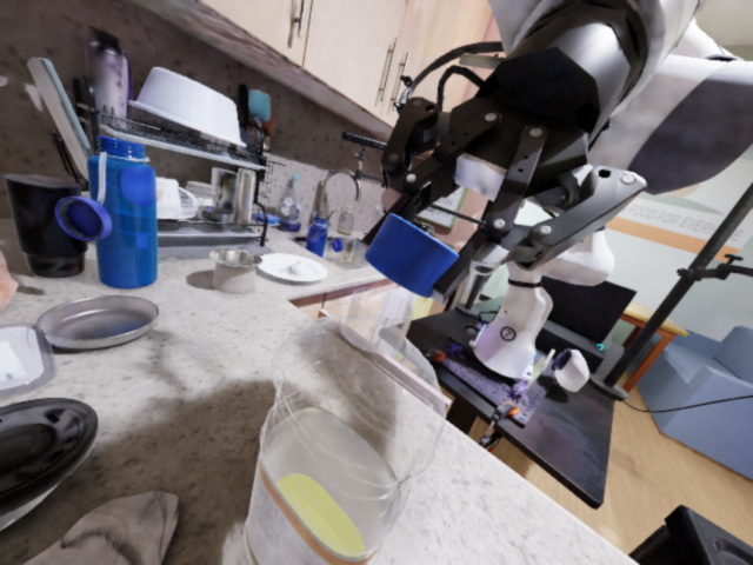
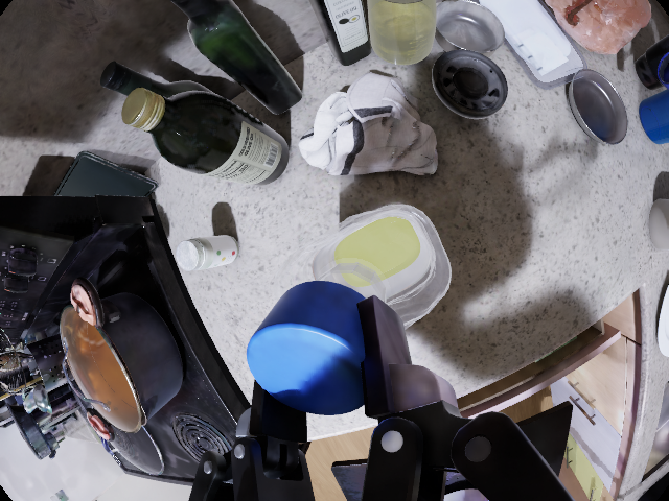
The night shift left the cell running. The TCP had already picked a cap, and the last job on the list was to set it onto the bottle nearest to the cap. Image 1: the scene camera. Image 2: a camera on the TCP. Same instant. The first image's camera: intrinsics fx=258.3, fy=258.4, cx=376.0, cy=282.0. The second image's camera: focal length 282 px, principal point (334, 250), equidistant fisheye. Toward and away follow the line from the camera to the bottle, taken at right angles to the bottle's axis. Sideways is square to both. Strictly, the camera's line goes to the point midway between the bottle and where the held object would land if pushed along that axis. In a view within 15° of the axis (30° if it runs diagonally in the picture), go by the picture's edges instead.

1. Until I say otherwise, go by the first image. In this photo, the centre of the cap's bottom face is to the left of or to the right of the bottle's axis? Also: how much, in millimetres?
right, 3 mm
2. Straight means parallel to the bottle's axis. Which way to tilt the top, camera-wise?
Toward the camera.
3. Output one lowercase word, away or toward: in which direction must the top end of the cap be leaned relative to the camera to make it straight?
toward
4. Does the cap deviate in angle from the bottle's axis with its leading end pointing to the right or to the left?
left
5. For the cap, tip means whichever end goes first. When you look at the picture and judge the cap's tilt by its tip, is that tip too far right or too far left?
The tip is too far left.
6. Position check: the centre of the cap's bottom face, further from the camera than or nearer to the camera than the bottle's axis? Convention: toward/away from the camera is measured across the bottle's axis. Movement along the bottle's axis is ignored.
nearer
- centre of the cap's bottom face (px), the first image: (397, 276)
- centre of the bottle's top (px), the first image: (383, 302)
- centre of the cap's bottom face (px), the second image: (327, 327)
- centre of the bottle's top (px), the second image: (343, 310)
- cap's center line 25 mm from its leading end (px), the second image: (308, 375)
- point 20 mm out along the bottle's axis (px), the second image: (334, 327)
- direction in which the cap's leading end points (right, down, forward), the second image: [0.22, -0.38, 0.90]
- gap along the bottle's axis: 17 mm
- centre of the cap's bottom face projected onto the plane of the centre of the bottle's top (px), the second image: (336, 313)
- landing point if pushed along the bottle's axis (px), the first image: (388, 304)
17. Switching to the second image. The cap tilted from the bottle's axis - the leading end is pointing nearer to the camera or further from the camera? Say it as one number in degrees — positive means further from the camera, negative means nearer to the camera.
-16
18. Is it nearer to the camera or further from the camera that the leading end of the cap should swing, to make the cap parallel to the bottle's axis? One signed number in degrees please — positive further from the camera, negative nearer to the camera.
+16
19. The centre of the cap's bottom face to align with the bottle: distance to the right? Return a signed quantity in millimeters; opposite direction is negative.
+2
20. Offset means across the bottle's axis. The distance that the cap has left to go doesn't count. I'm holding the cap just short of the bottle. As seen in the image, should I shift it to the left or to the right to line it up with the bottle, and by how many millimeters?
To the right, 2 mm
